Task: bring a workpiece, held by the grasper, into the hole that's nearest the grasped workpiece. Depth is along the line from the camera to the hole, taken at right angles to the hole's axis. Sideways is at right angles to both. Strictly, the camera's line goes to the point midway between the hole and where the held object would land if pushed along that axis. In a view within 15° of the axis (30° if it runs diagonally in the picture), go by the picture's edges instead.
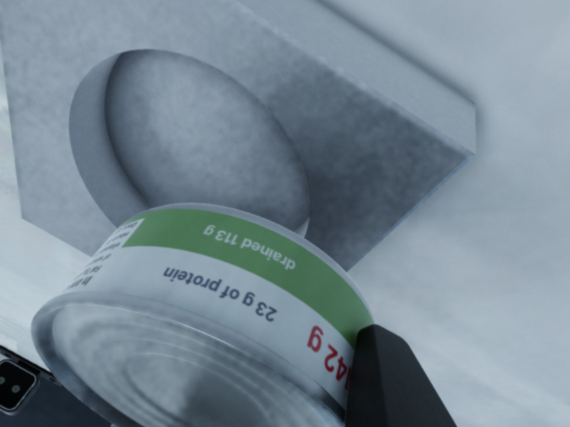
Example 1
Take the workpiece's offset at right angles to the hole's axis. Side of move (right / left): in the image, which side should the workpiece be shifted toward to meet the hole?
Left
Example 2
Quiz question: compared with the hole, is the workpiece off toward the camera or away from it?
Away from it
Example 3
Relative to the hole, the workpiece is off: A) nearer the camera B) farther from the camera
B
